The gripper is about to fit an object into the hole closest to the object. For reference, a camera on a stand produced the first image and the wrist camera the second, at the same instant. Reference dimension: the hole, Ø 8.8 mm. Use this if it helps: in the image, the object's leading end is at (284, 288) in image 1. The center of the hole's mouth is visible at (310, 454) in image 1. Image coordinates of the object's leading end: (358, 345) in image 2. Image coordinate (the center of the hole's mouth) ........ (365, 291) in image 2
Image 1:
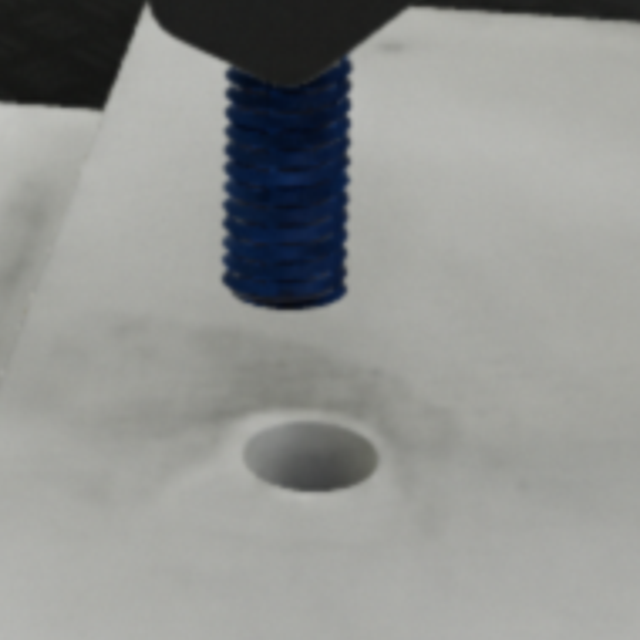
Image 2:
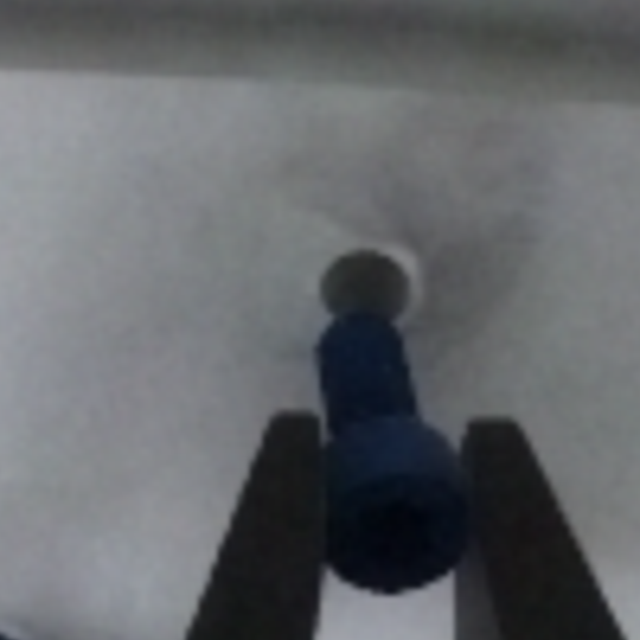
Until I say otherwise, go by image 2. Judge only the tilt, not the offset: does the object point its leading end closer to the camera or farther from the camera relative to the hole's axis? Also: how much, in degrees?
Farther, 1 degree

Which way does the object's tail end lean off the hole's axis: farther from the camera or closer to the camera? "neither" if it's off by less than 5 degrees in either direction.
neither

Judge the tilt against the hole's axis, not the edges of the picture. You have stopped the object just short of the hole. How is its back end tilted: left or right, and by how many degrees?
Right, 7°

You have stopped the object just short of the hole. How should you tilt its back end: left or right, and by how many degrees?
Left, 7°

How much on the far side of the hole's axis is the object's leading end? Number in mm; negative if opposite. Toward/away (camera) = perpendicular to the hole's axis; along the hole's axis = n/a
-2

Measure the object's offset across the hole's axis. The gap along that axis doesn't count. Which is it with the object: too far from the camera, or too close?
Too close to the camera, 2 mm.

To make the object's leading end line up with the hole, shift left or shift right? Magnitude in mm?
Right, 1 mm
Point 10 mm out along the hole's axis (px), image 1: (315, 324)
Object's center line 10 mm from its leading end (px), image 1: (286, 143)
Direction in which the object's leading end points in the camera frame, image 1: [0.04, 0.94, 0.35]
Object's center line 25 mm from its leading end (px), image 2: (392, 513)
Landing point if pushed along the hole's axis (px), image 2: (360, 272)
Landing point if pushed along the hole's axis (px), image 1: (277, 456)

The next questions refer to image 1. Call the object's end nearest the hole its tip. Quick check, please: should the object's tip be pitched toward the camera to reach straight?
No

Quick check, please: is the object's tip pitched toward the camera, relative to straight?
Yes

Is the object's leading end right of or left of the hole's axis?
Left
